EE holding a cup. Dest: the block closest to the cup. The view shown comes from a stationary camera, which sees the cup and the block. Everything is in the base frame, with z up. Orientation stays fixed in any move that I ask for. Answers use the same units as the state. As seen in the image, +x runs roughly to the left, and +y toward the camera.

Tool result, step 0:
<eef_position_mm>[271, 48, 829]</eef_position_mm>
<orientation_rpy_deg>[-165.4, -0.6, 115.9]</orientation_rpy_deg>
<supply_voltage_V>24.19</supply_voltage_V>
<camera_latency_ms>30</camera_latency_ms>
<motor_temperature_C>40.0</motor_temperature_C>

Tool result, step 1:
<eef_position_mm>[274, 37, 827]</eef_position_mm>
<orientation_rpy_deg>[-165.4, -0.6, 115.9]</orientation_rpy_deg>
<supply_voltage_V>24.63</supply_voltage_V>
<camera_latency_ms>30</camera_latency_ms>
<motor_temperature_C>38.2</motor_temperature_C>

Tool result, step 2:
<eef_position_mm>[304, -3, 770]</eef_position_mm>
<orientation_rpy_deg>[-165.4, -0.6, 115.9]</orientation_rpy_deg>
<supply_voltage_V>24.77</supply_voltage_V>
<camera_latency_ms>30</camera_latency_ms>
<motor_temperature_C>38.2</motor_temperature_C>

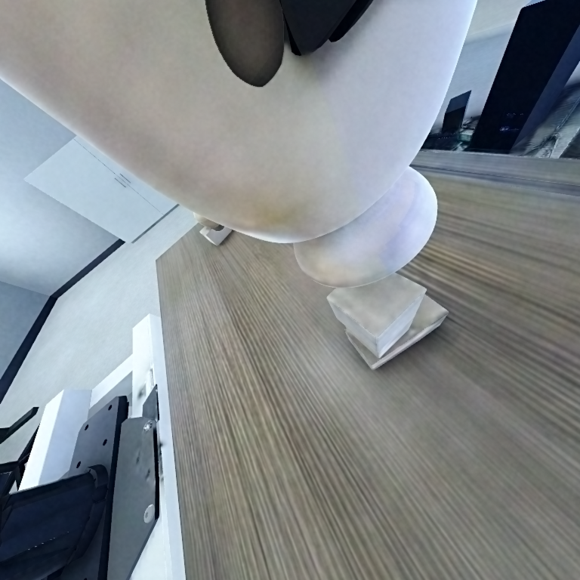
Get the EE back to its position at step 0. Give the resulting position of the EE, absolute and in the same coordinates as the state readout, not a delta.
[271, 48, 829]
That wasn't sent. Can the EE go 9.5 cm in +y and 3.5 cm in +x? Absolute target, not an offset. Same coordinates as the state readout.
[339, 92, 770]
